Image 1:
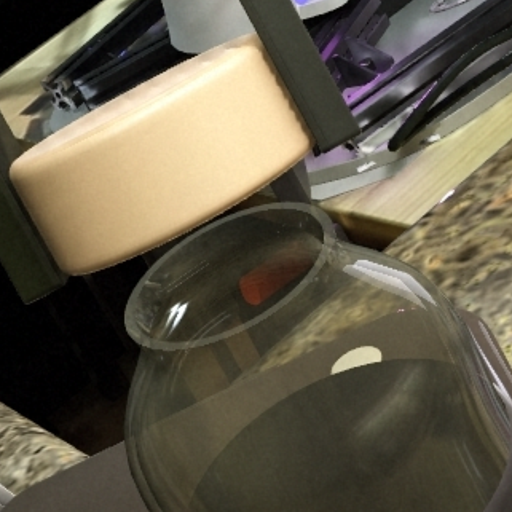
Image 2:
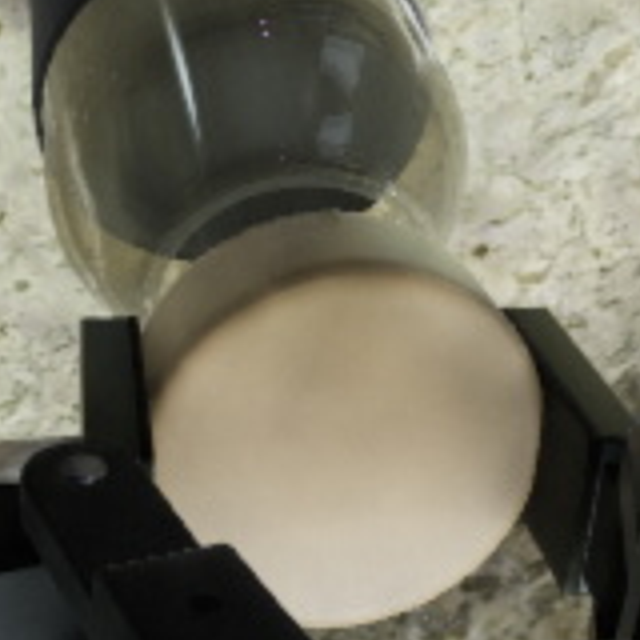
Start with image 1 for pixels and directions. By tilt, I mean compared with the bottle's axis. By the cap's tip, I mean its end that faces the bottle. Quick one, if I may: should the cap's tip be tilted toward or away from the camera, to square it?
Away

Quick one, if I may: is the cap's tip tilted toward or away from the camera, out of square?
Toward

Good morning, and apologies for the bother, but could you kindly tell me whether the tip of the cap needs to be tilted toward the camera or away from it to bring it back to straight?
Away

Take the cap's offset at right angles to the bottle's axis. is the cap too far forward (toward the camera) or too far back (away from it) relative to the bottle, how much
too far forward, 2.6 mm

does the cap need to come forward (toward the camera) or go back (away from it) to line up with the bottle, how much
back, 2.6 mm
